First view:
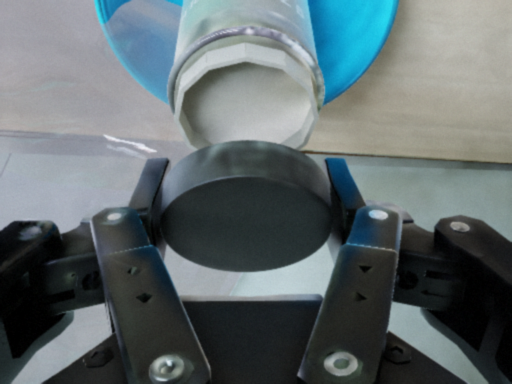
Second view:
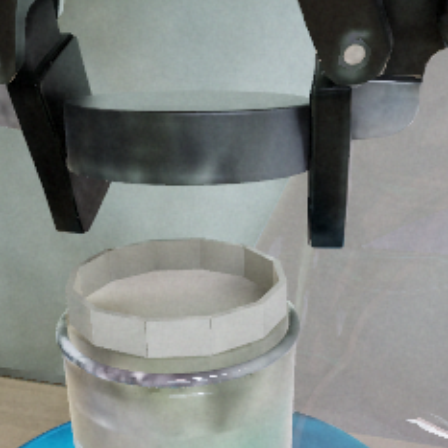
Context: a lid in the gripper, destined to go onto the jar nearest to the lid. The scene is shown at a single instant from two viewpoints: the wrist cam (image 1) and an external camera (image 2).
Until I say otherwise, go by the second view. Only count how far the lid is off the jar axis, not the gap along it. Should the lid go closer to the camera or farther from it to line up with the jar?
Closer
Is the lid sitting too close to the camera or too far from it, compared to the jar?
Too far
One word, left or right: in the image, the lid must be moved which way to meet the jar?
left
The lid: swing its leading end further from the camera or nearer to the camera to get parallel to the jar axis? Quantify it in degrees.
Further, 4°
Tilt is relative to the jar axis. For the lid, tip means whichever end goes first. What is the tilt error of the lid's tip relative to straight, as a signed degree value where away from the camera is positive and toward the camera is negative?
-4°
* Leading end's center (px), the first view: [246, 196]
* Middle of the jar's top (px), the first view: [246, 119]
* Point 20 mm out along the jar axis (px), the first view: [246, 165]
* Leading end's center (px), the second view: [191, 162]
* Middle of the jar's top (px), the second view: [177, 274]
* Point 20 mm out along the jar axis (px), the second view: [172, 175]
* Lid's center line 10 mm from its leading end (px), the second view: [190, 111]
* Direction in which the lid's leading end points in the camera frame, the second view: [0.00, 0.92, 0.39]
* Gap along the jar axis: 18.9 mm
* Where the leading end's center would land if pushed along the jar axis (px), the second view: [194, 249]
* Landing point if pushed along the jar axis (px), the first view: [246, 153]
